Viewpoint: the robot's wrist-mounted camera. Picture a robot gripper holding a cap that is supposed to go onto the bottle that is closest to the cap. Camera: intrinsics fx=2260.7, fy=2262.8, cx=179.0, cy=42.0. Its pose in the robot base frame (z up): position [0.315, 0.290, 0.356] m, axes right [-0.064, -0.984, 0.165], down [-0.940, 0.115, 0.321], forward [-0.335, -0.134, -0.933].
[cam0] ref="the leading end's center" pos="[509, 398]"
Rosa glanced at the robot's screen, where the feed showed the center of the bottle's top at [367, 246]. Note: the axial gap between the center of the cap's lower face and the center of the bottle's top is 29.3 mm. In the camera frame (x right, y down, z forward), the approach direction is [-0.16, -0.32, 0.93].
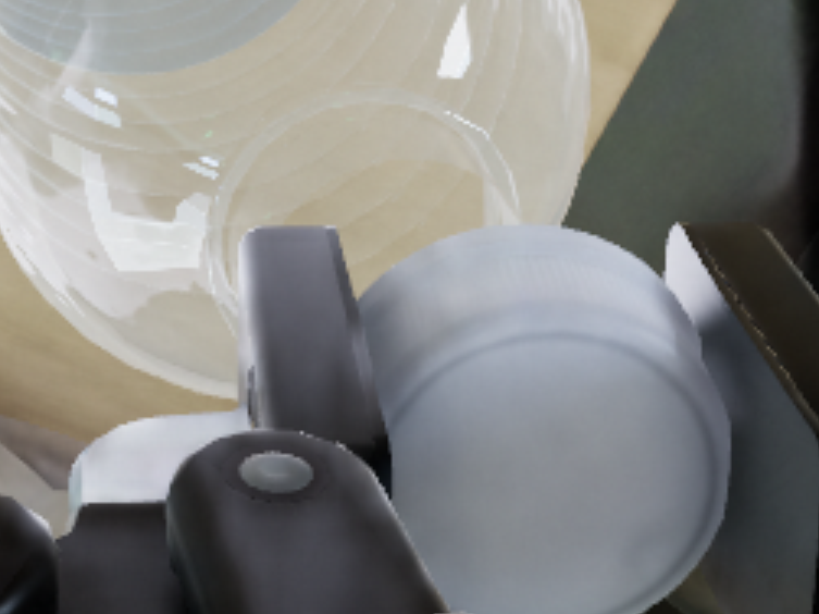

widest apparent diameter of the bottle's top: 325 px
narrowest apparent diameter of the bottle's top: 288 px
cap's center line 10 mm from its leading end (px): [534, 472]
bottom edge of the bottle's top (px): [363, 393]
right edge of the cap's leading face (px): [703, 396]
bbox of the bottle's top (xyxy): [209, 93, 522, 392]
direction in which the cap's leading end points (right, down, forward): [-0.03, -0.36, 0.93]
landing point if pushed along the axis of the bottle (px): [405, 236]
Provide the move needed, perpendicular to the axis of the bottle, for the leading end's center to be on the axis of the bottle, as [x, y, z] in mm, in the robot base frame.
[-0.4, 3.3, 0.0]
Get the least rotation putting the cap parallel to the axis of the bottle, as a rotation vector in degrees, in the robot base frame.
[8, 1, 0]
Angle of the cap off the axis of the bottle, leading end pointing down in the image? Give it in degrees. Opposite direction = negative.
-2
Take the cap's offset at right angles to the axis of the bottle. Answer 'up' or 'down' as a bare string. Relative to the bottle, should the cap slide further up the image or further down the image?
down
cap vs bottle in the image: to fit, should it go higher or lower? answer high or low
low
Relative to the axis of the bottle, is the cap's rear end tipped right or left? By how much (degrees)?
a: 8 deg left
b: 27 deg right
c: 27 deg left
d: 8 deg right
a
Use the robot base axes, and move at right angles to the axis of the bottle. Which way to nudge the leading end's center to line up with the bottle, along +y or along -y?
+y
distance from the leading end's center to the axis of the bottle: 3.3 mm
